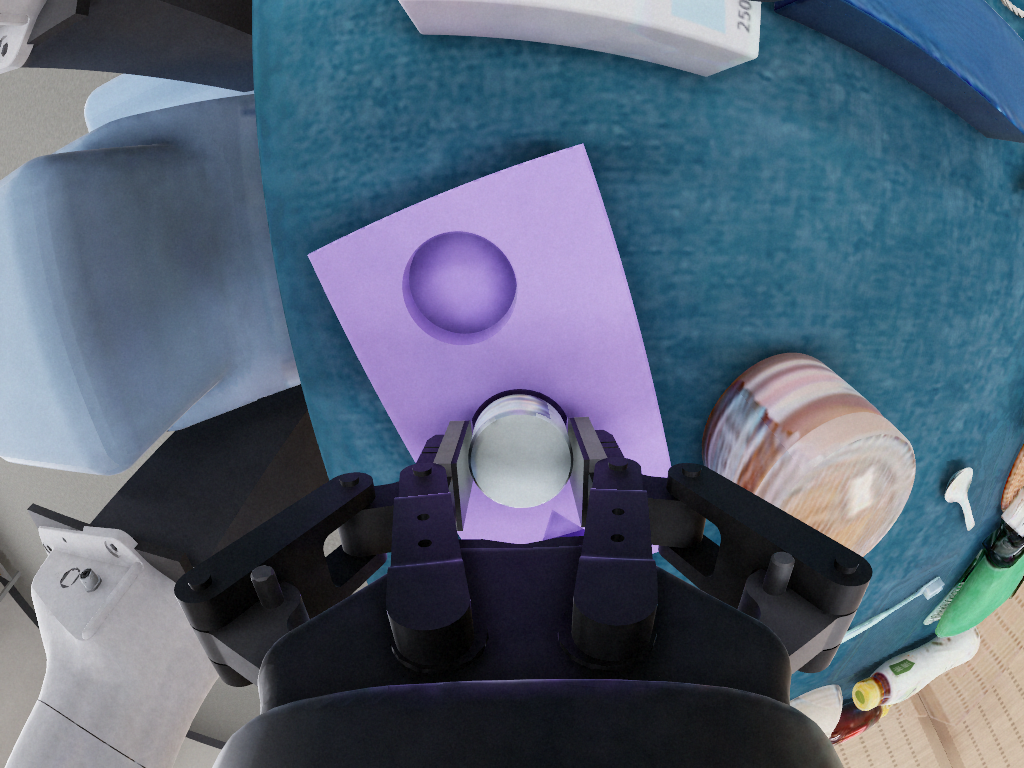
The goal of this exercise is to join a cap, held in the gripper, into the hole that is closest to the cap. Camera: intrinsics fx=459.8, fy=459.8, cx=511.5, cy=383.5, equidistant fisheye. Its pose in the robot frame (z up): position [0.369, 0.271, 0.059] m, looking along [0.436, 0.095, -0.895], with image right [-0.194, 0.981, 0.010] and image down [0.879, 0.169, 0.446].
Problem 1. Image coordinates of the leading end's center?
(520, 440)
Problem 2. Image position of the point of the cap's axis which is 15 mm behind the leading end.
(521, 459)
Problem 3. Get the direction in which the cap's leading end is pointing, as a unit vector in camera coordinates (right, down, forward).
[0.00, -0.27, 0.96]
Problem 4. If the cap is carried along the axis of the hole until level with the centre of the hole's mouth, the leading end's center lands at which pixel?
(520, 435)
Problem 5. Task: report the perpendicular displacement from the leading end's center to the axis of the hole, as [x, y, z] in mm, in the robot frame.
[-0.1, 0.1, 0.0]
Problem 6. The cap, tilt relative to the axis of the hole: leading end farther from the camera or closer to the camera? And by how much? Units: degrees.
farther, 11 degrees
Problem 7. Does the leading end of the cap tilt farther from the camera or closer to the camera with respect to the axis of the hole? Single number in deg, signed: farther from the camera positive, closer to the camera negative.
11
